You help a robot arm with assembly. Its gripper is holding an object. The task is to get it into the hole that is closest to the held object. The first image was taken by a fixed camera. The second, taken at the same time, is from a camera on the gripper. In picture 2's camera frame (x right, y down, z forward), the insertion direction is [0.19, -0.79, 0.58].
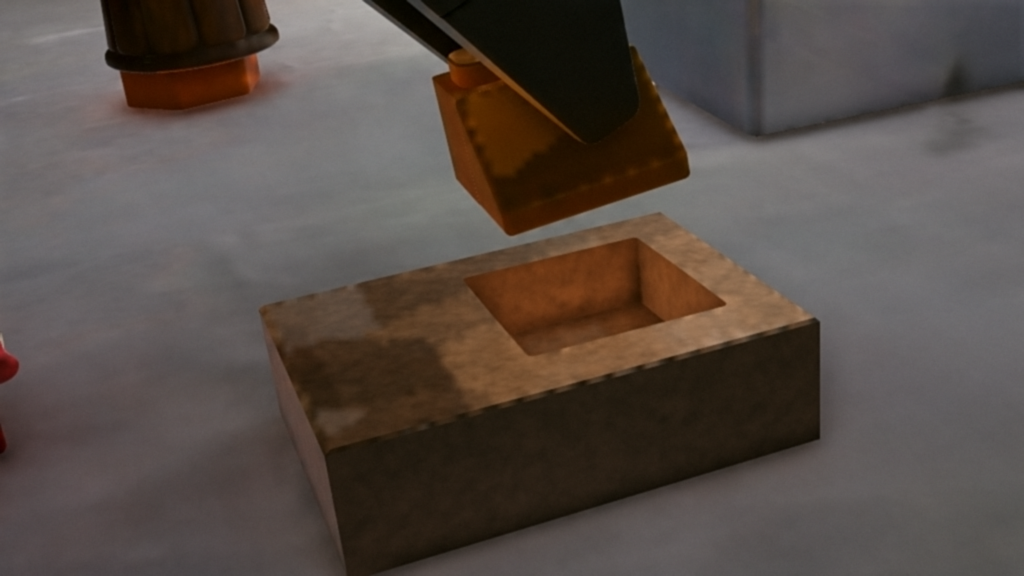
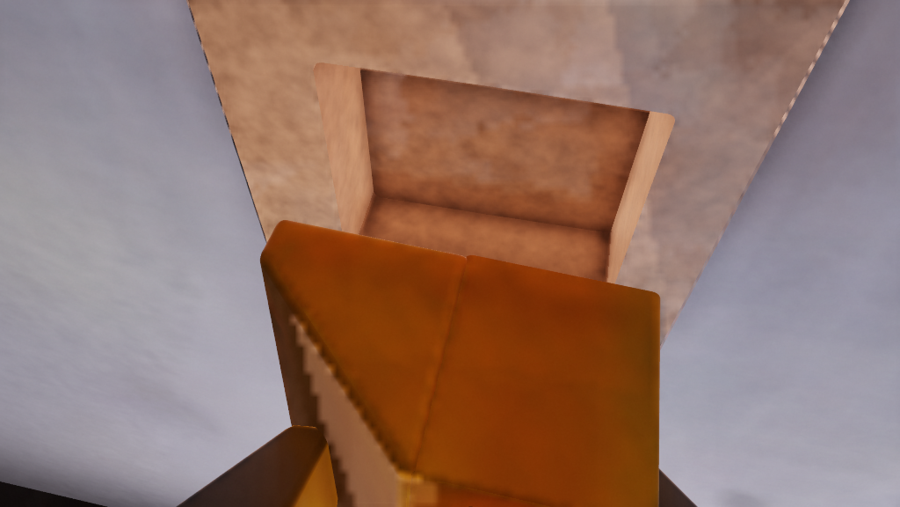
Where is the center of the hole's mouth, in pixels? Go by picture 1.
[588, 291]

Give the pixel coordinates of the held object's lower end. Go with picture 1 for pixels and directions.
[567, 178]

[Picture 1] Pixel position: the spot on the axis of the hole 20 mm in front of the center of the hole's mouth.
[579, 185]

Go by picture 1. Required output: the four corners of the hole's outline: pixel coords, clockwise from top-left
[460, 278], [637, 236], [729, 304], [529, 357]

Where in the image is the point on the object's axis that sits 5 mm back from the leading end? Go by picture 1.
[561, 151]

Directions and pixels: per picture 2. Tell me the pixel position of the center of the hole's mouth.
[480, 207]

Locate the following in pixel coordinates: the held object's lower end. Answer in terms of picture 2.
[451, 361]

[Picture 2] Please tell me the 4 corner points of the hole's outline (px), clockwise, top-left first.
[311, 61], [677, 113], [603, 313], [348, 269]

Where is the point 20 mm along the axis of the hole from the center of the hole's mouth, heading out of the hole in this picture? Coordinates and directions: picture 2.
[446, 355]

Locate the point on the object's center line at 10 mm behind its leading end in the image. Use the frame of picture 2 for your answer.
[428, 454]

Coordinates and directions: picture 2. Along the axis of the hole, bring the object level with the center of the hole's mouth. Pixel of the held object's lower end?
[487, 197]

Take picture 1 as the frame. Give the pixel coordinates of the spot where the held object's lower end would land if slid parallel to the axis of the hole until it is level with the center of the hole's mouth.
[577, 292]

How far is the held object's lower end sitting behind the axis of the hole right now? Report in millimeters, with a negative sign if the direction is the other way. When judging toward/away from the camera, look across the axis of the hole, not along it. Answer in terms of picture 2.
-1.9

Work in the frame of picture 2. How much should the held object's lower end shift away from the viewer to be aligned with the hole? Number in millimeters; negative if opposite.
1.9

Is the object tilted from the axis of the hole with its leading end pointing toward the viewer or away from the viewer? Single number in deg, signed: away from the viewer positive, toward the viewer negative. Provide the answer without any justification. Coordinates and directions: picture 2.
6

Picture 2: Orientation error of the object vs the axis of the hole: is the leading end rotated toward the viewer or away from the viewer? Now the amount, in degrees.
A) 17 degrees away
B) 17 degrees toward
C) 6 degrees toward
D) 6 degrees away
D

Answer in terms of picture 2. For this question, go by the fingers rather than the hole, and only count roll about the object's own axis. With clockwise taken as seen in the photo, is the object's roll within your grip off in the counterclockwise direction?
No

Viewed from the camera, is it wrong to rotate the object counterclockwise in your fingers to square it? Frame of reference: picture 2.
No

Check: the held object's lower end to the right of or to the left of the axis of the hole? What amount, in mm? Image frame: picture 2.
0.6 mm right

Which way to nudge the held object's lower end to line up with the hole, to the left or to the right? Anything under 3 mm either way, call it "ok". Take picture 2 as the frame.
ok

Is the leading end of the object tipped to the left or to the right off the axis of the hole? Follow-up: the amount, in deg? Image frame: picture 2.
1 degree right

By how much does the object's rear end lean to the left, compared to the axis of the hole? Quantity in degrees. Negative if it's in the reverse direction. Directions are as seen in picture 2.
1

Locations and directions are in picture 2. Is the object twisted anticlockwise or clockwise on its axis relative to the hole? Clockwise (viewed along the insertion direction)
clockwise

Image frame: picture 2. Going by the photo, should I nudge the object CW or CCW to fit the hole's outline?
Nudge it 2° CCW.
